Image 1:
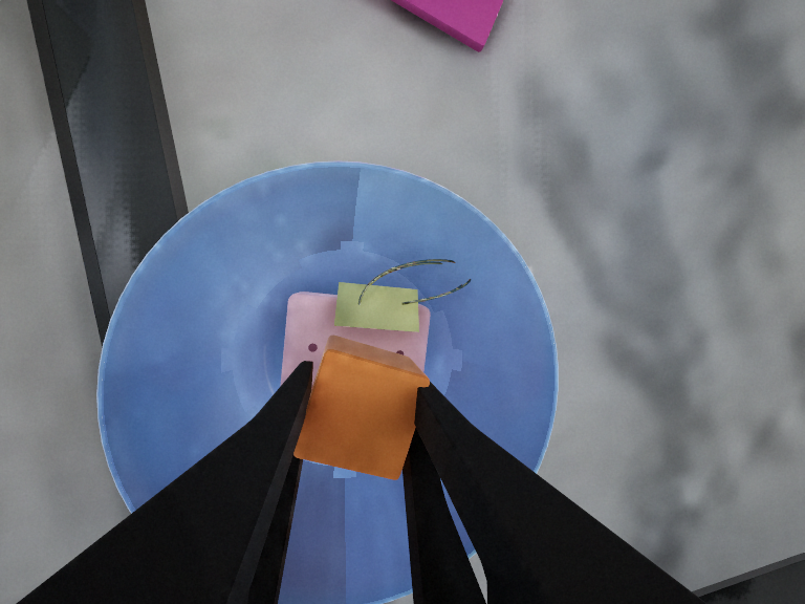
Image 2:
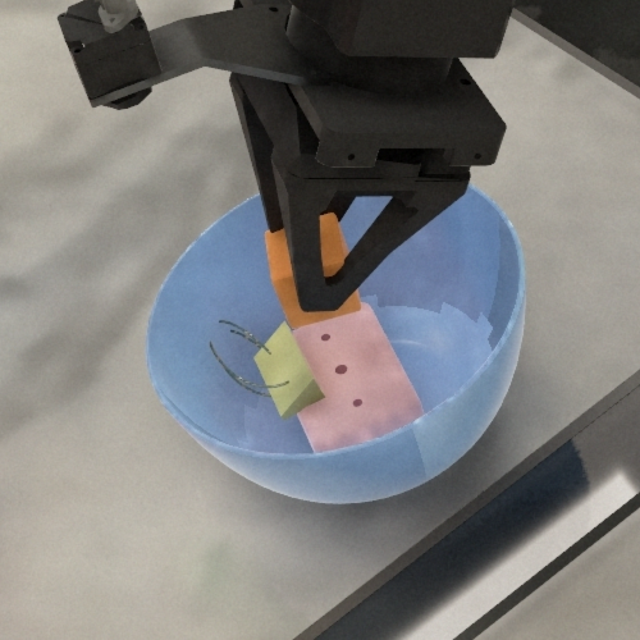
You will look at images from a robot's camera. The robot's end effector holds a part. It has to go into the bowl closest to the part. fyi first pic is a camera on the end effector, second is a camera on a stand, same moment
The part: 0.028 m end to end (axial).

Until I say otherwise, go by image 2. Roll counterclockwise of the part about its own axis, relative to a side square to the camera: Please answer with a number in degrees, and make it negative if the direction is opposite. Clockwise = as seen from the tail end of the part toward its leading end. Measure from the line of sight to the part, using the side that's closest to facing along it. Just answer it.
-8
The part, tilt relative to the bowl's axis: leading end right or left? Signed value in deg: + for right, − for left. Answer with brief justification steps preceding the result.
Leading end at (322, 295)
10 mm back along its center line: (315, 277)
If it were straight, that would be at (315, 277)
The difference has a component of 0.5 px right
At about 2.68 px/mm, that's 0.5 / 2.68 = 0.2 mm
Its tail end leans asin(0.2 / 10) = 1° that way, so its leading end points left
Answer: -1
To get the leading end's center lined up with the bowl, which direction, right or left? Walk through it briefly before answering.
Leading end at (322, 295), bowl at (330, 299)
Gap along the axis ≈ 2.1 mm
Pushed straight in, it lands at (323, 299)
Its miss has a component of 6.1 px left
Scale that way ≈ 2.65 px/mm
Offset = 6.1 / 2.65 = 2.3 mm
Answer: Right
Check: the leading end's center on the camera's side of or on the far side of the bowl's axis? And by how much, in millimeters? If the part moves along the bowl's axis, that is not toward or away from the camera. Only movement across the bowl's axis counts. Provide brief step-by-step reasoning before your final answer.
Image 2: leading end at (322, 295), bowl at (330, 299)
Image 1: leading end at (358, 386), bowl at (353, 391)
Let g be the gap along the axis, d the offset away from image 2's camera, and s the offset to the right in image 2
s ≈ -2.3 mm
In image 2 it looks 2.3 mm out along the axis: 0.71 g + 0.7 d = 2.3
In image 1 it looks 1.8 mm across the axis (right is positive): 0.95 d - 0.3 s = 1.8
Solving: g = 2.1 mm, d = 1.2 mm
Answer: Far side, 1.2 mm
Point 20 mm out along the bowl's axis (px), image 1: (356, 411)
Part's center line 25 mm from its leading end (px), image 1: (363, 414)
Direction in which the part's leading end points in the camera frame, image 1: [-0.17, -0.05, 0.98]
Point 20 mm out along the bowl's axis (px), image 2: (315, 263)
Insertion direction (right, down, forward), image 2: [0.27, 0.67, 0.69]
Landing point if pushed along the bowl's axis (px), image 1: (358, 384)
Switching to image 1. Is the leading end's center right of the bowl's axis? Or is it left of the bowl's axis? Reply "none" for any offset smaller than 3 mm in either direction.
none
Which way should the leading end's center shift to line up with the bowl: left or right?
Left
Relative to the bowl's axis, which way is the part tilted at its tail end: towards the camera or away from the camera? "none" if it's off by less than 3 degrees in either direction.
none
